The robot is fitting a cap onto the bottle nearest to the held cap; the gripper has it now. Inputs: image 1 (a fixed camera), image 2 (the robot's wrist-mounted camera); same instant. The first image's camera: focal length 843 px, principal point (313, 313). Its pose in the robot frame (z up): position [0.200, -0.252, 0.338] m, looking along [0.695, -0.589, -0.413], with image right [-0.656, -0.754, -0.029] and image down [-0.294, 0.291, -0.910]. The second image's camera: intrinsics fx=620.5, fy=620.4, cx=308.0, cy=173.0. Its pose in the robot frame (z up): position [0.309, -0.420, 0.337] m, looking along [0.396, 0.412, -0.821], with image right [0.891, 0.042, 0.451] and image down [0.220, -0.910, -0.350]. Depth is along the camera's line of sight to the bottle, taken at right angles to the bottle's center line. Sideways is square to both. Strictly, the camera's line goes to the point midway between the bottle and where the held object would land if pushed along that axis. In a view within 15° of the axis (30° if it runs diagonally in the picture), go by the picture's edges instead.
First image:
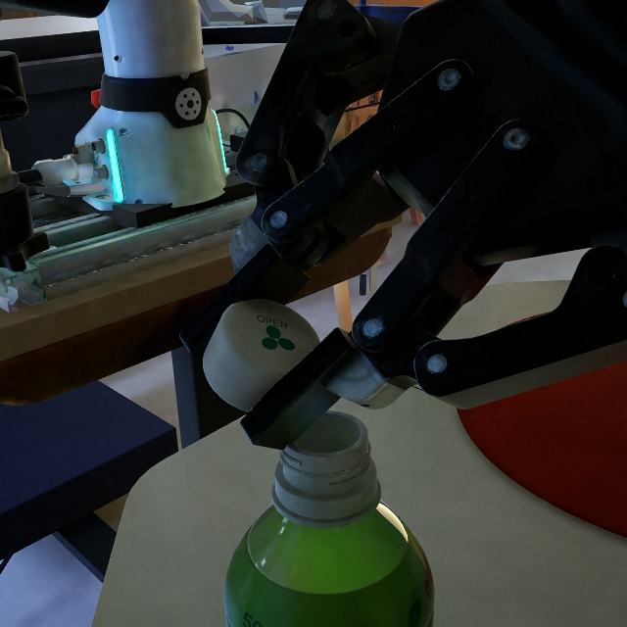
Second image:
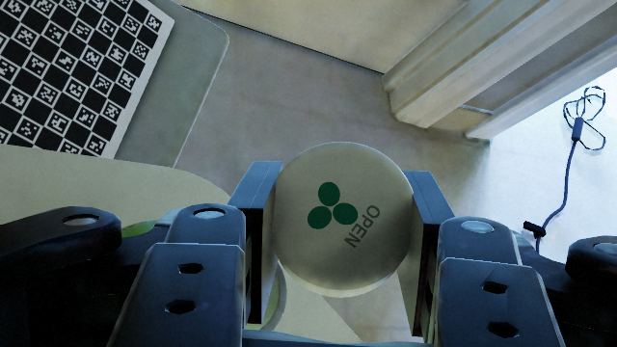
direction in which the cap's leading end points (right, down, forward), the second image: [0.03, 0.28, 0.96]
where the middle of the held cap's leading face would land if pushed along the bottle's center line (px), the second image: (306, 247)
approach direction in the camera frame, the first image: [0.03, 0.91, 0.41]
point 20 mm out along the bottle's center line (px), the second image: (273, 268)
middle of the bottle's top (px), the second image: (237, 288)
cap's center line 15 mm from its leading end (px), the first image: (270, 340)
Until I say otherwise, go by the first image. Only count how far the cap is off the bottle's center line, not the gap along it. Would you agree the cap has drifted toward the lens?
No
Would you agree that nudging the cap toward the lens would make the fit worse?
No
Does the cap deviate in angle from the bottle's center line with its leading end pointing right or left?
left
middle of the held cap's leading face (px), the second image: (339, 228)
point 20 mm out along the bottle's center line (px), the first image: (322, 370)
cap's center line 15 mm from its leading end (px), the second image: (341, 214)
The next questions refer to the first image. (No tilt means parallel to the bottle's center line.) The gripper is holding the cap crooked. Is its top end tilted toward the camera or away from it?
toward
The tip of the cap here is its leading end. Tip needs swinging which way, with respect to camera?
Toward the camera.
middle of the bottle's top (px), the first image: (324, 432)
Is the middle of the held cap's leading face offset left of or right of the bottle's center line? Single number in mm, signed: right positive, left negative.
-20.0
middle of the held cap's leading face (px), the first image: (251, 376)
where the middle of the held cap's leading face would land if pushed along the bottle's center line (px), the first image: (255, 426)
